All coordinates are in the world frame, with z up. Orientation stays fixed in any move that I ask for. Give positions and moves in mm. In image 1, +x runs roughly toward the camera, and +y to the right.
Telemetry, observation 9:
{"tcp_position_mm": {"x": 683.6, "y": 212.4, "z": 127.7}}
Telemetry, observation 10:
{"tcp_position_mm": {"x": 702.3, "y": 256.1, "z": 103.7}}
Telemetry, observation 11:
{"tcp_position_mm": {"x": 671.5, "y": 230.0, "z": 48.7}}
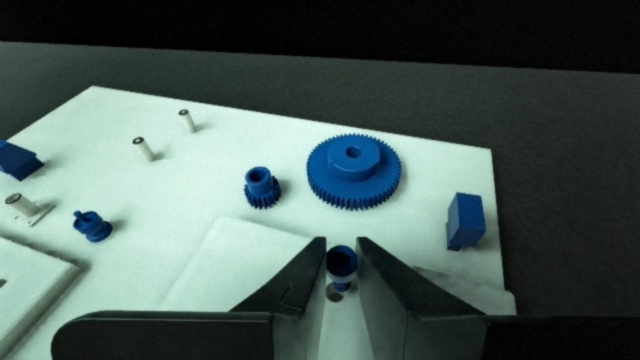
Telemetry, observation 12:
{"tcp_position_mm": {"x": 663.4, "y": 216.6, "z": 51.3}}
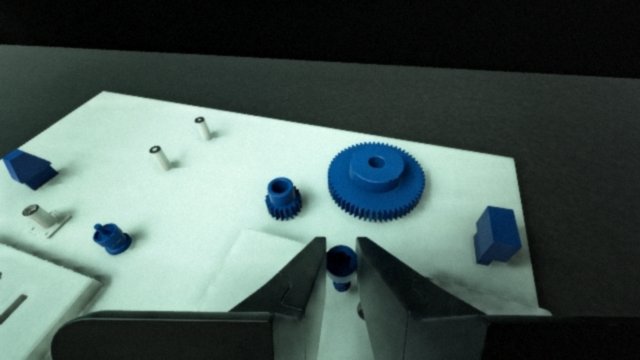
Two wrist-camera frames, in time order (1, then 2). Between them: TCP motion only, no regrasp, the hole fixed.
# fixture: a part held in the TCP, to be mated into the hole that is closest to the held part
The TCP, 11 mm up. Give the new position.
{"x": 663.4, "y": 216.6, "z": 62.3}

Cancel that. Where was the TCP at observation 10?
{"x": 702.3, "y": 256.1, "z": 103.7}

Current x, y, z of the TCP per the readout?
{"x": 663.4, "y": 216.6, "z": 51.3}
